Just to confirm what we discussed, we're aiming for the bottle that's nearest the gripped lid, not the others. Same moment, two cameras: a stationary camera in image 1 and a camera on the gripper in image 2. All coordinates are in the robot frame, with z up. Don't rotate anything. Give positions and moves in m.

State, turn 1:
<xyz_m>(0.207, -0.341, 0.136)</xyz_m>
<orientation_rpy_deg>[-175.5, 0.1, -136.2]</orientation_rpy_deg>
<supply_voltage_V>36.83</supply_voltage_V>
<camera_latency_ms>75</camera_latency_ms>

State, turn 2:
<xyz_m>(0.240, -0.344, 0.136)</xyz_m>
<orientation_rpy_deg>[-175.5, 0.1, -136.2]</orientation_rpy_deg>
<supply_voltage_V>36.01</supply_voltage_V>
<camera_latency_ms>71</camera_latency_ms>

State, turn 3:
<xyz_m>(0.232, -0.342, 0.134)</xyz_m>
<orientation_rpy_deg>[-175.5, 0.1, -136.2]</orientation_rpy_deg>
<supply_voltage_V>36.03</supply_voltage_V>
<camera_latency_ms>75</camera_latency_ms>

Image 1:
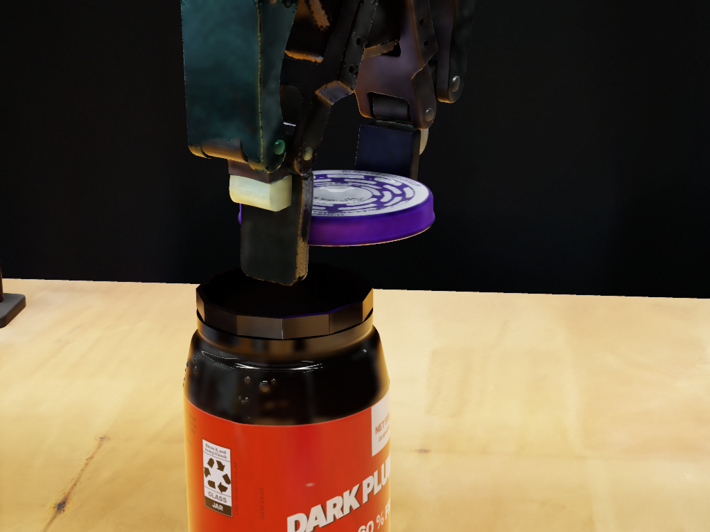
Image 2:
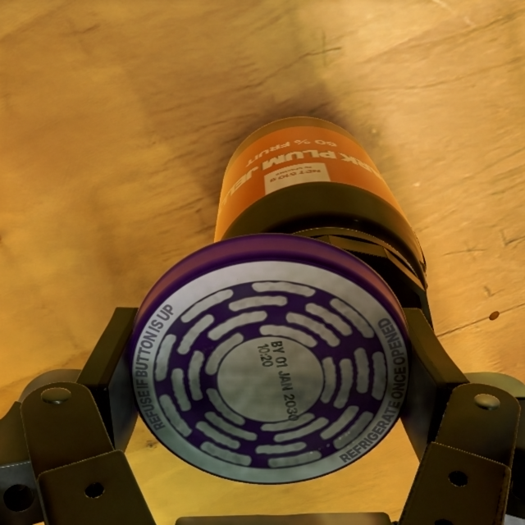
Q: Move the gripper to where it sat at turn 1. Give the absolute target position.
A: (0.207, -0.341, 0.136)

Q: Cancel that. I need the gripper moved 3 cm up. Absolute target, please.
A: (0.232, -0.342, 0.164)

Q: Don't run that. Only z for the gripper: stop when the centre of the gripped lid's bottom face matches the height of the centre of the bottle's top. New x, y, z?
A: (0.232, -0.342, 0.112)

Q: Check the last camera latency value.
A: 75 ms
